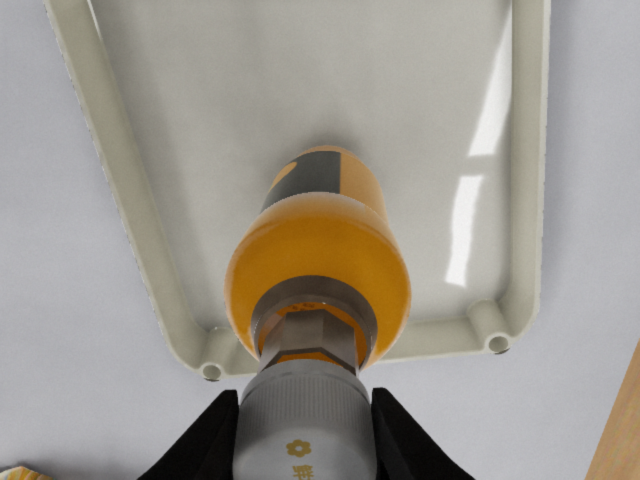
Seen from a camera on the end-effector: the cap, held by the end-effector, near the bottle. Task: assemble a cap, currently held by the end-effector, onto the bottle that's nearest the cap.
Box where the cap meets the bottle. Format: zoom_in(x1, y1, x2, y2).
zoom_in(240, 290, 430, 480)
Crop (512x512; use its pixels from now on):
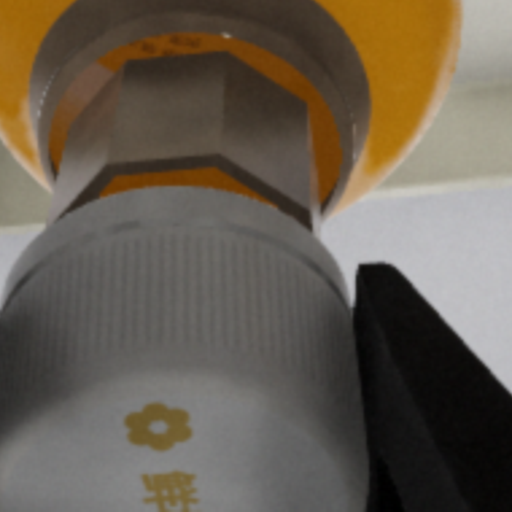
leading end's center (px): [175, 318]
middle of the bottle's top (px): [184, 265]
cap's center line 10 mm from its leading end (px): [175, 412]
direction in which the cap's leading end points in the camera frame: [-0.02, -0.47, 0.88]
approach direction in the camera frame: [0.05, -0.43, 0.90]
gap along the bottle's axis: 4 mm
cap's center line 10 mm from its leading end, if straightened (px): [166, 408]
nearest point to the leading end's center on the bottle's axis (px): [181, 293]
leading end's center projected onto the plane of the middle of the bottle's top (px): [178, 289]
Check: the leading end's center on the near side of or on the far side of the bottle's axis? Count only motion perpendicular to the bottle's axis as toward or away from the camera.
far side
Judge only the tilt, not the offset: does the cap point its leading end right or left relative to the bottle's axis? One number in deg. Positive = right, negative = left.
-4
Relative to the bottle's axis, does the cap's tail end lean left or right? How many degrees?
4° right
